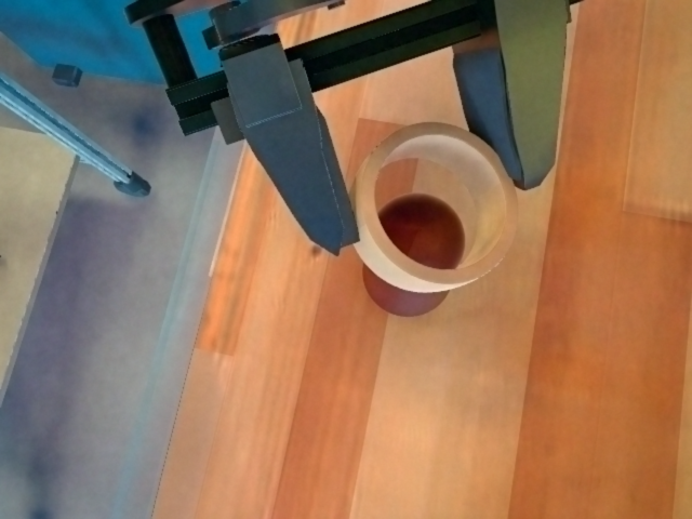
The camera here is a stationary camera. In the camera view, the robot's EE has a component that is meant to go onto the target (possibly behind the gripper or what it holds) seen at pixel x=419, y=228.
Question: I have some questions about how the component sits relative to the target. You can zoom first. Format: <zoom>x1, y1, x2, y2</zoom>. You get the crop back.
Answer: <zoom>320, 70, 560, 310</zoom>
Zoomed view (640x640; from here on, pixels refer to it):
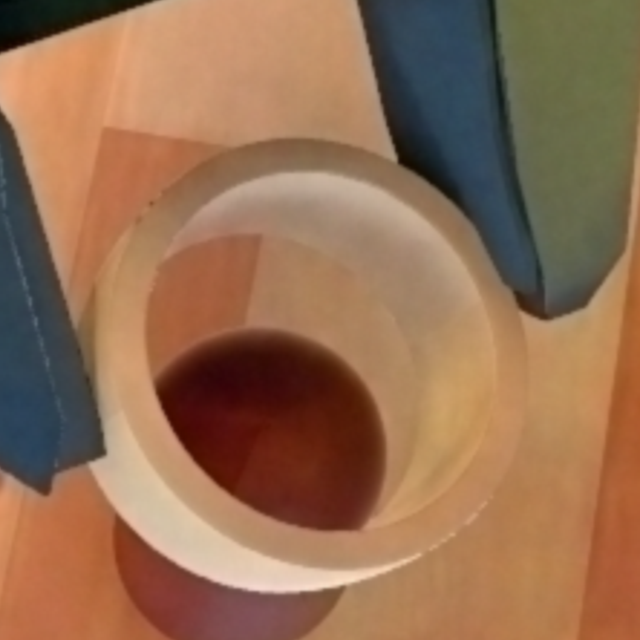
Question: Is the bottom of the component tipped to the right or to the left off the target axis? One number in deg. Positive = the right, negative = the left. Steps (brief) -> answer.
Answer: Bottom at [265, 392]
10 mm back along its center line: [303, 363]
If it were straight, that would be at [273, 362]
The difference has a component of 30.0 px to the right
At about 10.75 px/mm, that's 30.0 / 10.75 = 2.8 mm
Its upper end leans asin(2.8 / 10) = 16° that way, so its bottom points to the left
Answer: -16
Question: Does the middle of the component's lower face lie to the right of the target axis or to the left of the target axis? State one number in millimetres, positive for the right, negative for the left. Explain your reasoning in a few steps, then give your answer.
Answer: Bottom at [265, 392], target at [264, 421]
Gap along the axis ≈ 9.8 mm
Pushed straight on, it lands at [259, 417]
Its miss has a component of 6.2 px to the left
Scale that way ≈ 9.34 px/mm
Offset = 6.2 / 9.34 = 0.7 mm
Answer: -0.7
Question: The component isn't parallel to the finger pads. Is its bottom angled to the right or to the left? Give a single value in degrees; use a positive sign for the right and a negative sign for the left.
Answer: -13
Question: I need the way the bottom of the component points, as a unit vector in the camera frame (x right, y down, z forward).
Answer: [-0.22, 0.19, 0.96]
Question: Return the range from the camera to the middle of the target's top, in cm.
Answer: 14.9 cm
